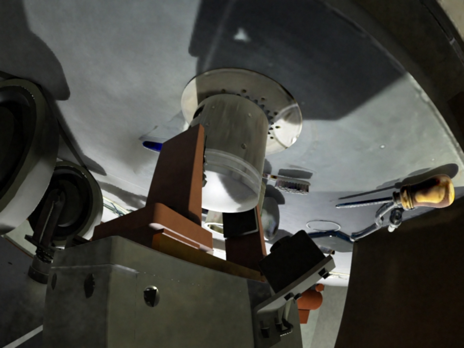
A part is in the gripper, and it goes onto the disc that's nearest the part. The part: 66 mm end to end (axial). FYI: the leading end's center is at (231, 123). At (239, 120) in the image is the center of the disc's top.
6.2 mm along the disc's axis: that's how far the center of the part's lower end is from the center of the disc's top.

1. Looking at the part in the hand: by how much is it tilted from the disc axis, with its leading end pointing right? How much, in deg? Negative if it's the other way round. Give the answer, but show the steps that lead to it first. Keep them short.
Leading end at (231, 123)
50 mm back along its center line: (215, 180)
If it were straight, that would be at (212, 180)
The difference has a component of 3.4 px right
At about 1.57 px/mm, that's 3.4 / 1.57 = 2.2 mm
Its back end leans asin(2.2 / 50) = 3° that way, so its leading end points left
Answer: -3
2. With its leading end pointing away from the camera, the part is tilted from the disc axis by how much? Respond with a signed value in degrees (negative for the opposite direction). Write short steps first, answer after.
Leading end at (231, 123)
50 mm back along its center line: (215, 180)
If it were straight, that would be at (212, 180)
The difference has a component of 1.6 px towards the camera
At about 0.63 px/mm, that's 1.6 / 0.63 = 2.5 mm
Its back end leans asin(2.5 / 50) = 3° that way, so its leading end points away from the camera
Answer: 3
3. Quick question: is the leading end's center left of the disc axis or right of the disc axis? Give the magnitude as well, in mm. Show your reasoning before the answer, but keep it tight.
Leading end at (231, 123), disc at (239, 120)
Gap along the axis ≈ 6.2 mm
Pushed straight on, it lands at (233, 117)
Its miss has a component of 6.6 px left
Scale that way ≈ 1.28 px/mm
Offset = 6.6 / 1.28 = 5.2 mm
Answer: 5.2 mm left
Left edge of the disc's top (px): (180, 103)
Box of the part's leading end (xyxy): [195, 93, 268, 146]
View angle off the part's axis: 47°
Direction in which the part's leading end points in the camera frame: [0.19, -0.85, 0.49]
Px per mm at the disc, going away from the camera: 0.8
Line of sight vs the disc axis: 49°
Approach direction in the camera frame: [0.24, -0.86, 0.45]
